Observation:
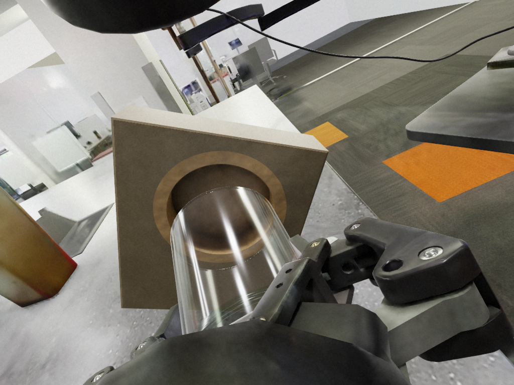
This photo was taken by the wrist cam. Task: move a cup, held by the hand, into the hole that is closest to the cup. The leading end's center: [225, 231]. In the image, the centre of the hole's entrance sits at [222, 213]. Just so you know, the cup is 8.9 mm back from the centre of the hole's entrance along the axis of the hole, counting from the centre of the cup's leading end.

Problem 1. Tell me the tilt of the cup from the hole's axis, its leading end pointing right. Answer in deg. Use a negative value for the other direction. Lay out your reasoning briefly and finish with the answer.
Leading end at [225, 231]
50 mm back along its center line: [242, 281]
If it were straight, that would be at [226, 281]
The difference has a component of 16.2 px right
At about 1.64 px/mm, that's 16.2 / 1.64 = 9.9 mm
Its rear end leans asin(9.9 / 50) = 11° that way, so its leading end points left
=> -11
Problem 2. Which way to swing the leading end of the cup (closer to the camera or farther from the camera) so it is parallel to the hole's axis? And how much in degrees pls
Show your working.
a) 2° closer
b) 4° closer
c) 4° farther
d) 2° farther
If it were straight, the cup would be seen about 37° from end-on
It's seen about 41° from end-on
Its rear end leans 41 - 37 = 4° farther from the camera, so its leading end points closer to the camera
=> c
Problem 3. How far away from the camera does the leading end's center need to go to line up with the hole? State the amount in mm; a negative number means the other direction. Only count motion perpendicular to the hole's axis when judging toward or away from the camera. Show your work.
Leading end at [225, 231], hole at [222, 213]
Gap along the axis ≈ 8.9 mm
Pushed straight in, it lands at [225, 224]
Its miss has a component of 11.4 px farther from the camera
Scale that way ≈ 1.05 px/mm
Offset = 11.4 / 1.05 = 10.9 mm
=> -10.9
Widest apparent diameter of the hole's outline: 108 px
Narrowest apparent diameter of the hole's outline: 90 px
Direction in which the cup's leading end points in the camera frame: [-0.31, -0.51, 0.80]
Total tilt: 12°
